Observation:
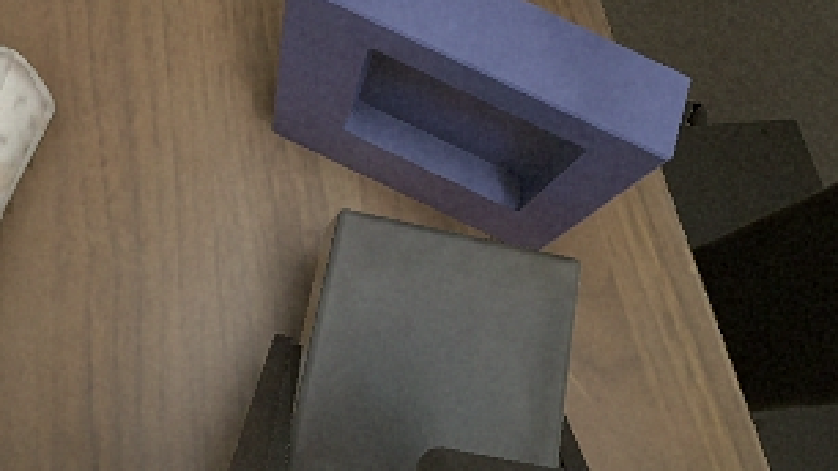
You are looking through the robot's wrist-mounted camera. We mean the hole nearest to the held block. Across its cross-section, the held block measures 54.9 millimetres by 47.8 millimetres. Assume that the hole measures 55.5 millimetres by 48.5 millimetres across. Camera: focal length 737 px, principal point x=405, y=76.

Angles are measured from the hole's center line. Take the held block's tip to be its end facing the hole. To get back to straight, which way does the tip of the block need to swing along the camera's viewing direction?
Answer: Away from the camera
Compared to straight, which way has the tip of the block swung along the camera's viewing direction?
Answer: Toward the camera
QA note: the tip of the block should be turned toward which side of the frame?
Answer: Right
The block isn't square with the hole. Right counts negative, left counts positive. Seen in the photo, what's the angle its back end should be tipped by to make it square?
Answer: 12°
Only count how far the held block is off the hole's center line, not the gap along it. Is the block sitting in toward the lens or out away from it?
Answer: out
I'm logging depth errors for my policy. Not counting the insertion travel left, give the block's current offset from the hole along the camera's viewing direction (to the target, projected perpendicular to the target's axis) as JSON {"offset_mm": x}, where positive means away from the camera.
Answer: {"offset_mm": 4.4}
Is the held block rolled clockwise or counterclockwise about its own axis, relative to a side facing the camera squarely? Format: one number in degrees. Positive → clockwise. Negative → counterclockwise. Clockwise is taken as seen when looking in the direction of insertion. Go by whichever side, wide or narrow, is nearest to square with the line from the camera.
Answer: +11
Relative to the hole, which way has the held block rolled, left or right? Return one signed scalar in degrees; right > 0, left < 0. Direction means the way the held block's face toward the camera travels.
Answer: +2
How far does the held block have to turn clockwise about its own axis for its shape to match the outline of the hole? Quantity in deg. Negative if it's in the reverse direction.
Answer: -2
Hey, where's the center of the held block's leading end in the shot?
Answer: x=441, y=239
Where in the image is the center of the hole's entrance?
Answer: x=451, y=138
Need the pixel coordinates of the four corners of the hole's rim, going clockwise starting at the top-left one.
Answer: x=368, y=46, x=587, y=149, x=517, y=212, x=342, y=129
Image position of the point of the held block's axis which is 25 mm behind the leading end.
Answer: x=422, y=345
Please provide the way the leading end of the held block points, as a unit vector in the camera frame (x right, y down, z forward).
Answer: [0.19, -0.94, 0.29]
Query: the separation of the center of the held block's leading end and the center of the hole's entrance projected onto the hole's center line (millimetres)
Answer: 24.5
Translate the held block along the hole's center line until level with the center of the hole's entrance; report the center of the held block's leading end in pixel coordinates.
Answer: x=474, y=156
